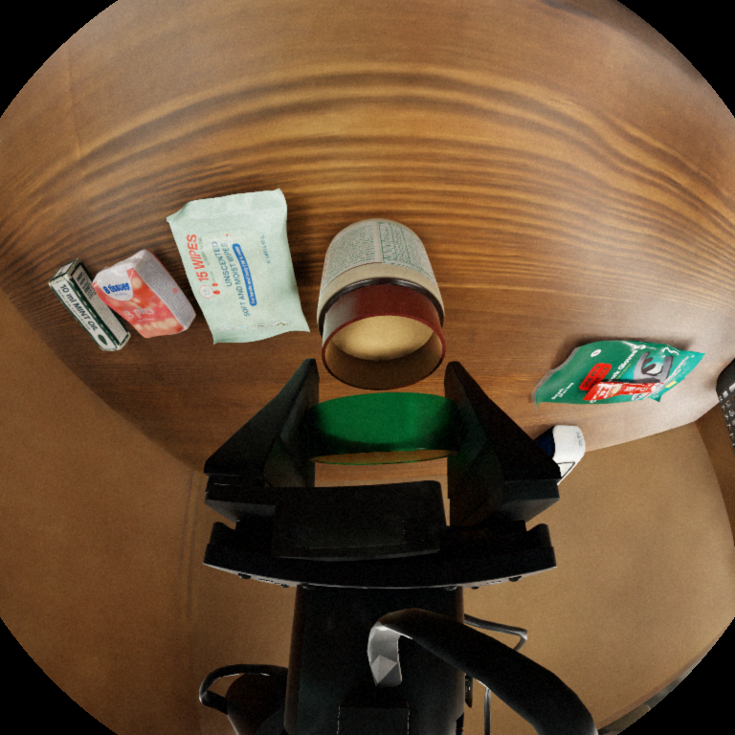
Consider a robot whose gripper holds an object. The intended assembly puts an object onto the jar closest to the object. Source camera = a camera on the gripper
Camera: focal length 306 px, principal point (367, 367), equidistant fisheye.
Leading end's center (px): (382, 414)
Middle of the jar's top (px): (384, 357)
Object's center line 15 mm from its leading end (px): (383, 447)
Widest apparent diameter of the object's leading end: 149 px
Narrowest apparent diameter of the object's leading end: 36 px
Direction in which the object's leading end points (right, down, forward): [-0.03, -0.93, 0.38]
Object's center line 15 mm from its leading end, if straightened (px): (384, 445)
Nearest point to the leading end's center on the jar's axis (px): (388, 404)
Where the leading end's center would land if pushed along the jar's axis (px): (379, 368)

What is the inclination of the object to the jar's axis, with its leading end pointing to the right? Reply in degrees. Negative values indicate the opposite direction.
1

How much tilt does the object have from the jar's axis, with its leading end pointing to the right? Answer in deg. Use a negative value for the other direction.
1

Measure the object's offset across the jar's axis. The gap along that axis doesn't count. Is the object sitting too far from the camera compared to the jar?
Yes

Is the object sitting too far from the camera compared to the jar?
Yes

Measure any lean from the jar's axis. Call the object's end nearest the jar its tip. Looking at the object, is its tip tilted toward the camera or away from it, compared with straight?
toward

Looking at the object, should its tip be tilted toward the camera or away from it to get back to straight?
away

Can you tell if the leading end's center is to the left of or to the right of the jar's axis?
Left

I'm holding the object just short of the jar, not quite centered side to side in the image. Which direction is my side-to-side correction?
Rightward.
